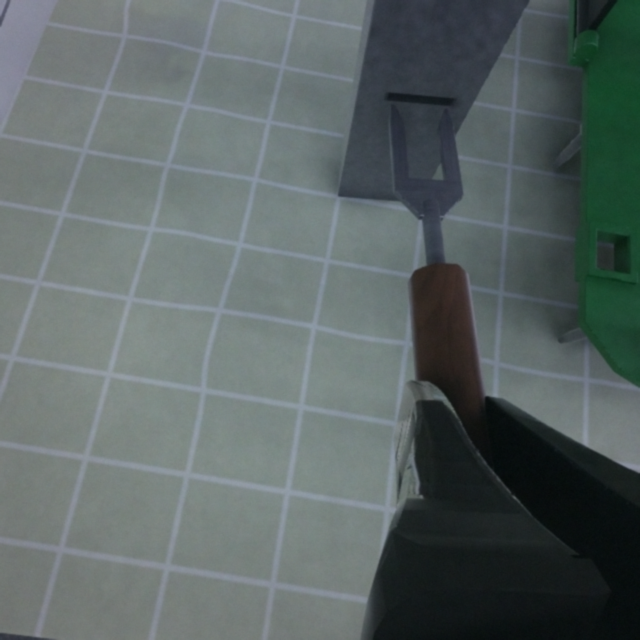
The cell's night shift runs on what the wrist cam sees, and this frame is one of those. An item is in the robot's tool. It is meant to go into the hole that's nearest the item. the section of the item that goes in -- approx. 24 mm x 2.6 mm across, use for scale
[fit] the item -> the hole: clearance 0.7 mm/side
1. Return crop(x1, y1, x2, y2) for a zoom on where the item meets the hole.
crop(200, 0, 530, 330)
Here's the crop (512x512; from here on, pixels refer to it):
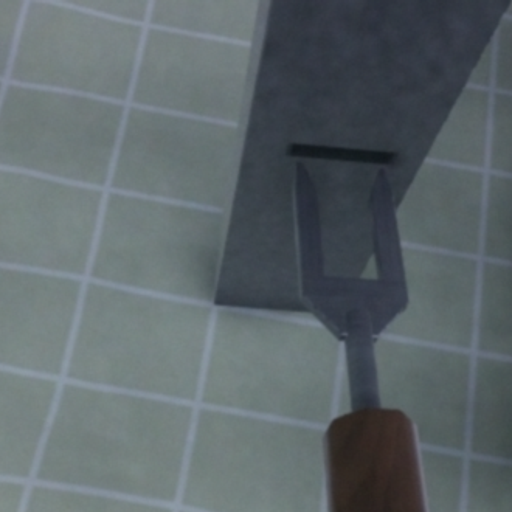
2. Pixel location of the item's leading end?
(340, 169)
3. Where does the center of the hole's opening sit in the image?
(341, 154)
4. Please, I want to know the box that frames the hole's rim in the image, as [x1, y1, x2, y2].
[289, 143, 394, 164]
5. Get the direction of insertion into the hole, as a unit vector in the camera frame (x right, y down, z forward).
[0.05, -0.97, 0.25]
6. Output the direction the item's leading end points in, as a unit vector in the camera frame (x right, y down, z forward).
[0.01, -0.91, 0.42]
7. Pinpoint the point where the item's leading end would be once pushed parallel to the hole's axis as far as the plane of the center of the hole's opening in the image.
(339, 149)
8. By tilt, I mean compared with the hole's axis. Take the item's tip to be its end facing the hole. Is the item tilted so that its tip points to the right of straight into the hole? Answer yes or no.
no
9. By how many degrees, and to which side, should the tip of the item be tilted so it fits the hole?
4.3° to the right
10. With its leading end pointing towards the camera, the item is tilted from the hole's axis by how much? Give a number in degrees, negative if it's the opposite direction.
-9.4
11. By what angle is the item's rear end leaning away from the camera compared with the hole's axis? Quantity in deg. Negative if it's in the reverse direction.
-9.4
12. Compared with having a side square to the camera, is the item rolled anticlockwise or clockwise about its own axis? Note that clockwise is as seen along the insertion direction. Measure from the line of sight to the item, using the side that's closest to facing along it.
clockwise
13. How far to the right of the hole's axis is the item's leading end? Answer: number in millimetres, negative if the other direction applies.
-0.4
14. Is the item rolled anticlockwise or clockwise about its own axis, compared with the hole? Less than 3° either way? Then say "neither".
neither
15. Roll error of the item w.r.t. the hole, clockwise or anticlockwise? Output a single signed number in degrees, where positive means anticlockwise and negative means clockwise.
-1.2
